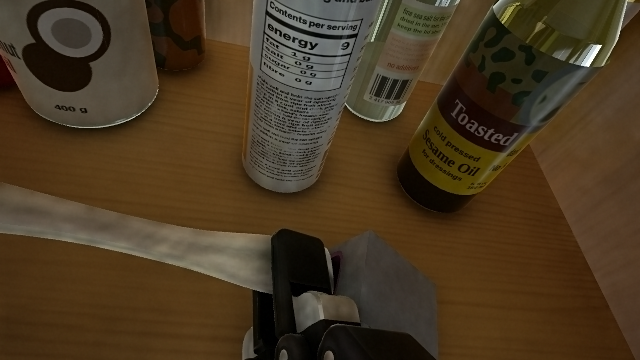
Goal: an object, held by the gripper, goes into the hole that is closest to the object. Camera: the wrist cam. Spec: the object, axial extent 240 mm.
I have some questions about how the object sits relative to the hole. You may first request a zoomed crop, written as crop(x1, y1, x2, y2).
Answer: crop(150, 70, 420, 340)
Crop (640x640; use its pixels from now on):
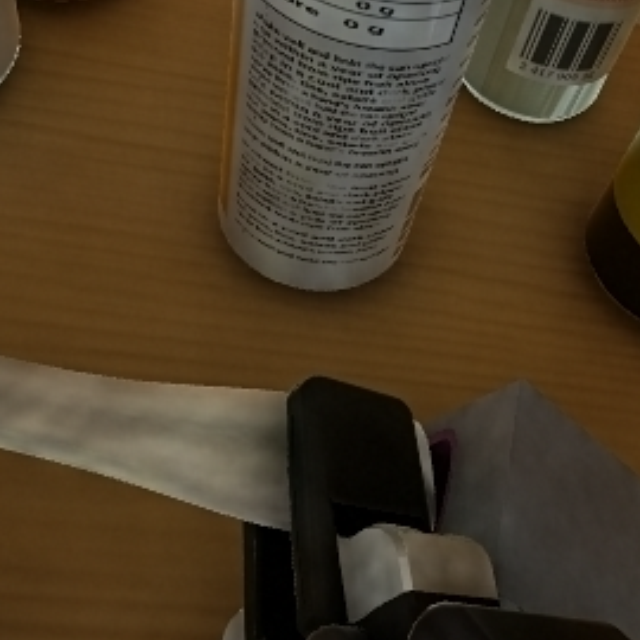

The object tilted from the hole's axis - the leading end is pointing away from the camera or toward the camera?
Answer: away

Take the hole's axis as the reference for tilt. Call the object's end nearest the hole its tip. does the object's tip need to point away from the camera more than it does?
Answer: no

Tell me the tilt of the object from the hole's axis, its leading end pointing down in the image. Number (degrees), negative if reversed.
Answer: -20.7

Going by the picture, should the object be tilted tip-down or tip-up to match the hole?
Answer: tip-down

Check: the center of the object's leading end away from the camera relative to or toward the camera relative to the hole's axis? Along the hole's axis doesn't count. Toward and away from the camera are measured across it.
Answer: toward

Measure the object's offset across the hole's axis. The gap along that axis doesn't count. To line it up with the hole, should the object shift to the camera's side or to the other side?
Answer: the other side
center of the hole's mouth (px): (426, 494)
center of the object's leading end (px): (421, 482)
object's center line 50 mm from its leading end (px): (142, 440)
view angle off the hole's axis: 58.0 deg
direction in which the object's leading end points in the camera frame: [0.78, 0.26, 0.56]
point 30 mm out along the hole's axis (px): (300, 403)
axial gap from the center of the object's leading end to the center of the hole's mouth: 5.6 mm
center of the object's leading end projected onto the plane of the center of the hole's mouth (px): (443, 498)
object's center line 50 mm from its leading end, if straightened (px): (187, 311)
